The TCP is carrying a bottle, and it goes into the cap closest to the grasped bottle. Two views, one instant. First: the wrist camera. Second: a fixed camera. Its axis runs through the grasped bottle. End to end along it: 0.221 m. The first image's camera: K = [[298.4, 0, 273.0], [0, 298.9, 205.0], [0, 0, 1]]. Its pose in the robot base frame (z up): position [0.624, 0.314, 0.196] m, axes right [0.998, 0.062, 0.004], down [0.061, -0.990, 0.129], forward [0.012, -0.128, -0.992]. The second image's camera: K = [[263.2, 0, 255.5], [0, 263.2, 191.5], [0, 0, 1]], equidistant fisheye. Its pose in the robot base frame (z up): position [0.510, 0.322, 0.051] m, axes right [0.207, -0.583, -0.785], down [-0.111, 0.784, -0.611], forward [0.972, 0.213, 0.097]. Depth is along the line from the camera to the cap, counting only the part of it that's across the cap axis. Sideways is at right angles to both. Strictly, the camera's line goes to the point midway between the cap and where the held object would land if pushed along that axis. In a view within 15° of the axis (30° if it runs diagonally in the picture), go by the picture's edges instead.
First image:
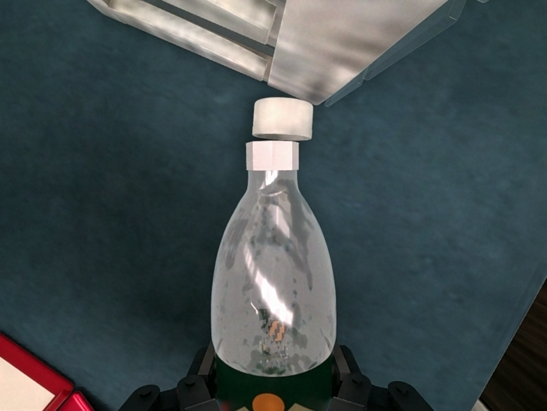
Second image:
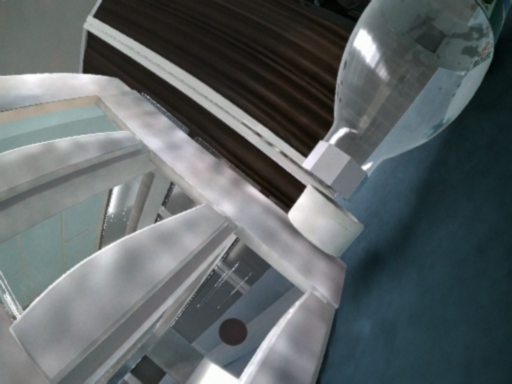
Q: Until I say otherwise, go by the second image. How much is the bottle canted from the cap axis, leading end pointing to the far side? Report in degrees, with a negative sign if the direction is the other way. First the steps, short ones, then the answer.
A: If it were straight, the bottle would be seen about 88° from end-on
It's seen about 92° from end-on
Its back end leans 92 - 88 = 4° to the far side, so its leading end points to the near side
So: -4
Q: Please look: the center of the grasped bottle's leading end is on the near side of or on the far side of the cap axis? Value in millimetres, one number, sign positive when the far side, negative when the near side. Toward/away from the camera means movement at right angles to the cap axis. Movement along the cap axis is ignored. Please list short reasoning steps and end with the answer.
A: The second image: leading end at (325, 184), cap at (337, 205)
The first image: leading end at (272, 142), cap at (281, 137)
Let g be the gap along the axis, d the offset away from the second image's camera, and s the offset to the right in the second image
s ≈ -9.6 mm
In the second image it looks 3.7 mm out along the axis: 1.0 g + 0.07 d = 3.7
In the first image it looks -4.6 mm across the axis (right is positive): 0.99 d - 0.16 s = -4.6
Solving: g = 4.1 mm, d = -6.2 mm
So: -6.2
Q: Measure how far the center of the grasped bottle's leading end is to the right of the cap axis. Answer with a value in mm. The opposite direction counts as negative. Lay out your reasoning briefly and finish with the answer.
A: Leading end at (325, 184), cap at (337, 205)
Gap along the axis ≈ 4.2 mm
Pushed straight in, it lands at (319, 192)
Its miss has a component of 21.7 px left
Scale that way ≈ 2.26 px/mm
Offset = 21.7 / 2.26 = 9.6 mm
So: -9.6
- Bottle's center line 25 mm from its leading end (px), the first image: (272, 191)
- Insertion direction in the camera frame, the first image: [0.06, -0.99, -0.12]
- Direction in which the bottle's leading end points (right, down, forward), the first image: [-0.01, -0.99, -0.14]
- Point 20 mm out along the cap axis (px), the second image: (364, 170)
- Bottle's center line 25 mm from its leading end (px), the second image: (360, 139)
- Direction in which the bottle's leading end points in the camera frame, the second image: [-0.60, 0.78, 0.15]
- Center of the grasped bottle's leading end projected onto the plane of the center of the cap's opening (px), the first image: (272, 134)
